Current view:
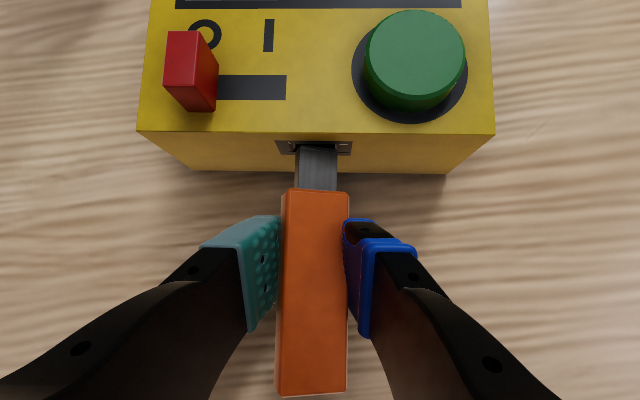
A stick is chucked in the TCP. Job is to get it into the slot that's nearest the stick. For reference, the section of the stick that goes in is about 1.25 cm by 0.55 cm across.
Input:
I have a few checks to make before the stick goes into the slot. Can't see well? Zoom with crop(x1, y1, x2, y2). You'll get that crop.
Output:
crop(180, 110, 370, 300)
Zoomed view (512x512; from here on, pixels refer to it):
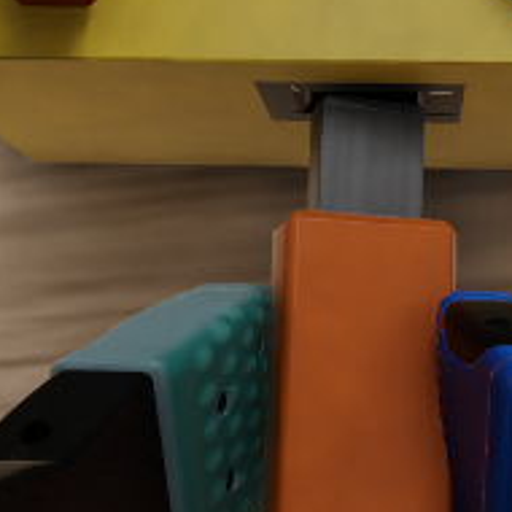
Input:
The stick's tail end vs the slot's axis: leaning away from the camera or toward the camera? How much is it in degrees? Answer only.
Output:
0.7 degrees away
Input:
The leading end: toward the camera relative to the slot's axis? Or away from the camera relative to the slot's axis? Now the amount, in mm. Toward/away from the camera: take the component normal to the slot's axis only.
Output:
2.5 mm toward
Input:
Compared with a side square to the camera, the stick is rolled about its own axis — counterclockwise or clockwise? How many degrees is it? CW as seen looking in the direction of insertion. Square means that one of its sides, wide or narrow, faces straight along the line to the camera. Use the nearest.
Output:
15.0 degrees clockwise
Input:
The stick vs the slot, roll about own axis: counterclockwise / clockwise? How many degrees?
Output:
18.1 degrees clockwise
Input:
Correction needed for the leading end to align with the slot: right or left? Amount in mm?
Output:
0.6 mm left
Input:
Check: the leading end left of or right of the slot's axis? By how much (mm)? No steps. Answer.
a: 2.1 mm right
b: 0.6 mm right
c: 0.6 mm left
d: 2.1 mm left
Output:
b
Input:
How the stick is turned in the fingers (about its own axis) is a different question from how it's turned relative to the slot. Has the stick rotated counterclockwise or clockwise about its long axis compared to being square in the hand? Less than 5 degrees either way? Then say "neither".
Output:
clockwise
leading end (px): (367, 103)
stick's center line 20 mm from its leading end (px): (363, 271)
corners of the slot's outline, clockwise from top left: (298, 92), (423, 93), (422, 113), (305, 112)
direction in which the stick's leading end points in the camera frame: [0.02, -0.99, 0.16]
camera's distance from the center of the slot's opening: 12.0 cm
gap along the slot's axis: 0.8 mm
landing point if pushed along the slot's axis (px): (367, 97)
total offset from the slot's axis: 2.5 mm
